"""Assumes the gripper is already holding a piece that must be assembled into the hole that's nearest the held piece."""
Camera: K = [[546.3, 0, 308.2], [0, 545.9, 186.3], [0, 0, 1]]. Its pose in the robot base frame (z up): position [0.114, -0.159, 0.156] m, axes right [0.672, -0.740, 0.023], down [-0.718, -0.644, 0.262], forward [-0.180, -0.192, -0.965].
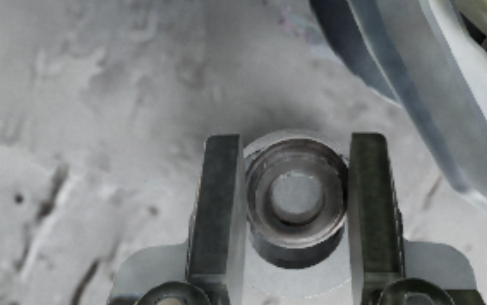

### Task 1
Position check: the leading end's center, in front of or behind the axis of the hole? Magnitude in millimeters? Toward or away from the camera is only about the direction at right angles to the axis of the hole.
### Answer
in front, 12.7 mm
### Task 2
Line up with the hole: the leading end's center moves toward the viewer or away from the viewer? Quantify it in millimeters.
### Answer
away, 12.7 mm
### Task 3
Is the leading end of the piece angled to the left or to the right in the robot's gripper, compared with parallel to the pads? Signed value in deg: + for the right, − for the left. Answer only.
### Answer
-0.2
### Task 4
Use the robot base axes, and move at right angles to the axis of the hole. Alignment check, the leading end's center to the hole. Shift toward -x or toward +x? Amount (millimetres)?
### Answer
-x, 9.6 mm
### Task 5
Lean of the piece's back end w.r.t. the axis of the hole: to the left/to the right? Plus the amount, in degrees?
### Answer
left, 0.3°
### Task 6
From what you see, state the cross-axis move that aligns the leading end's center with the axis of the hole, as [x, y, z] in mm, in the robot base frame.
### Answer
[-9.6, -8.3, 0.0]
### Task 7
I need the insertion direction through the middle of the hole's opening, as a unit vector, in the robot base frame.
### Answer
[0.00, 0.00, -1.00]
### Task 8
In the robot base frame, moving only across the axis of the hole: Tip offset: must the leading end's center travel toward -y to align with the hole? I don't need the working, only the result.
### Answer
yes
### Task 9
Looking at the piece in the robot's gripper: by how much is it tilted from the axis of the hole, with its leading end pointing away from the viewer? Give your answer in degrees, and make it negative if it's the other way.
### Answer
4.7
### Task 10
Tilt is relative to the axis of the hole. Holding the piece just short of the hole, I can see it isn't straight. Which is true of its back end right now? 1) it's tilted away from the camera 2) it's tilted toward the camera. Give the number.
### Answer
2
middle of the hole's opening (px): (295, 223)
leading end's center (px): (297, 189)
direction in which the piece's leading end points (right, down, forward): [-0.02, -0.18, 0.98]
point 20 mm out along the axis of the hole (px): (295, 252)
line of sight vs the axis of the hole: 19.1°
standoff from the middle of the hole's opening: 12.2 mm
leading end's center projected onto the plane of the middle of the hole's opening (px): (297, 176)
